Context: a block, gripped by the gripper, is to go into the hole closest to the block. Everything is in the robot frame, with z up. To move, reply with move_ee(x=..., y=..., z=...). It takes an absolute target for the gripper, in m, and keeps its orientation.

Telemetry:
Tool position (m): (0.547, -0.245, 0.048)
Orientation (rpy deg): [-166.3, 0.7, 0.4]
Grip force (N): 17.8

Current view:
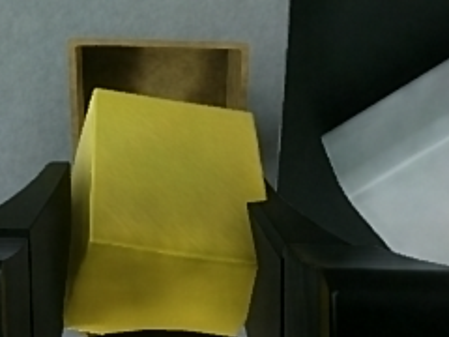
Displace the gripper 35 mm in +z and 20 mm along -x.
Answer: move_ee(x=0.527, y=-0.245, z=0.083)
